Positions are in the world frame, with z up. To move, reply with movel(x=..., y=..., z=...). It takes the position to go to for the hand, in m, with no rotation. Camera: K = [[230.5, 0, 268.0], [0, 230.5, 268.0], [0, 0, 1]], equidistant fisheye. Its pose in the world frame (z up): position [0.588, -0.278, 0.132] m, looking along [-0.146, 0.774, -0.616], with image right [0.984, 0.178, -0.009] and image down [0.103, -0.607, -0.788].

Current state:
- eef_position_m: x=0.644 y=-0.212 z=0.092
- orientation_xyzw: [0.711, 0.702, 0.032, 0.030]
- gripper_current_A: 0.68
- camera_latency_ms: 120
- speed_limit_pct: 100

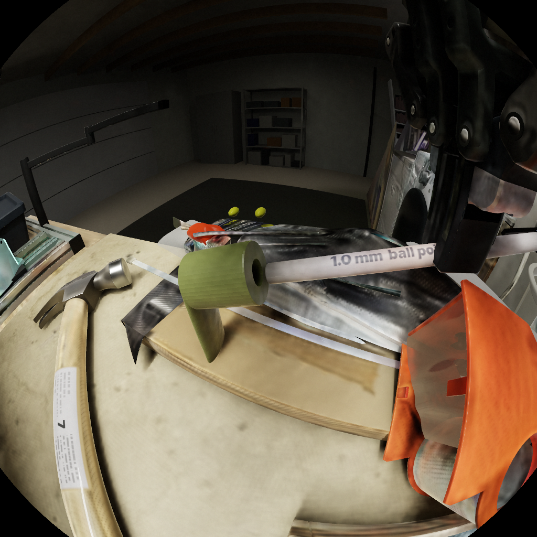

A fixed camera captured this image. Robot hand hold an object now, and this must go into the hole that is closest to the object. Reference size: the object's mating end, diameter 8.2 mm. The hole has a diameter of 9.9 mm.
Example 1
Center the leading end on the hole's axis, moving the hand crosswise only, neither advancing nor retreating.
movel(x=0.642, y=-0.218, z=0.098)
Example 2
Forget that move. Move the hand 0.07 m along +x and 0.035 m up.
movel(x=0.714, y=-0.212, z=0.127)
